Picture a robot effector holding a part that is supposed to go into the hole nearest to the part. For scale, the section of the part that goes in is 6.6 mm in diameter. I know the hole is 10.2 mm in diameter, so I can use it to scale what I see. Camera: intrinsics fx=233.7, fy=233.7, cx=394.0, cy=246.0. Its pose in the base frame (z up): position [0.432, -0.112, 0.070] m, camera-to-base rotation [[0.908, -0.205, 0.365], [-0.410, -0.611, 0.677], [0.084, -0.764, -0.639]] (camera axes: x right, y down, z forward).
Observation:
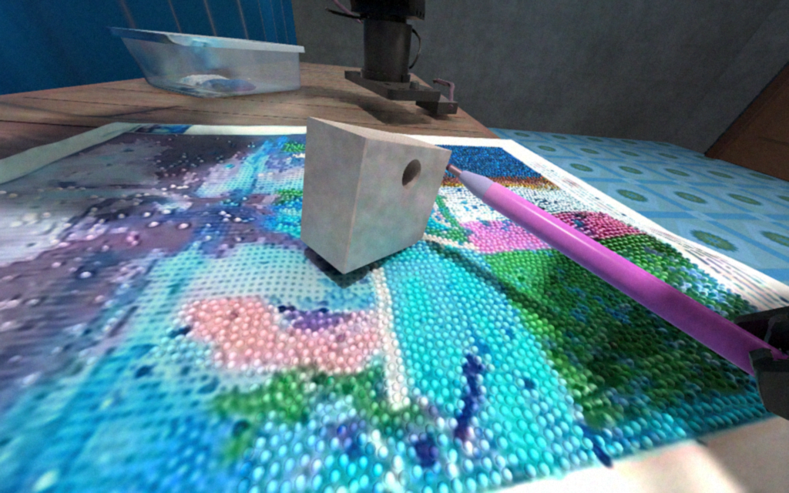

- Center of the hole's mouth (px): [411, 174]
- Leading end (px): [447, 166]
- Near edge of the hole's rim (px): [403, 172]
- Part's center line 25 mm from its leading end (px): [512, 206]
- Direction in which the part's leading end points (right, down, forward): [-0.72, -0.61, 0.34]
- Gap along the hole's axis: 7.1 mm
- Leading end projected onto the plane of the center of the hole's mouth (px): [430, 160]

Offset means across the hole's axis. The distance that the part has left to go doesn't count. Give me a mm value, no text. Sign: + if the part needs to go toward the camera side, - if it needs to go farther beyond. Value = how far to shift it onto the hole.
8.6

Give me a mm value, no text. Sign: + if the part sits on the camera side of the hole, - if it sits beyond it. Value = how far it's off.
-8.6

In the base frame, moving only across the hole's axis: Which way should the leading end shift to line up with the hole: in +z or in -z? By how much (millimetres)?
2.7 mm -z

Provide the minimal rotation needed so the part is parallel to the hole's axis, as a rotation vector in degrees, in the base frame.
[-10, -5, 0]

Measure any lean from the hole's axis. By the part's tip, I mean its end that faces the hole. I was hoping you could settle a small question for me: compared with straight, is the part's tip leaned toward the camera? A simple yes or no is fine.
Yes

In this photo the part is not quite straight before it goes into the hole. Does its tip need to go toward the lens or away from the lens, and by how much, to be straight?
Away from the lens, 4.1°

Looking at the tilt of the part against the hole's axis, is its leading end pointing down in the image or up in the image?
Up

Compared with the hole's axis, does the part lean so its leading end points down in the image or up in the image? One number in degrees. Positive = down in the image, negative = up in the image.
-10.1

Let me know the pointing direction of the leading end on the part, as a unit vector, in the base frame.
[-0.40, 0.90, 0.19]

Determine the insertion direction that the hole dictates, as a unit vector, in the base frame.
[-0.42, 0.91, 0.00]
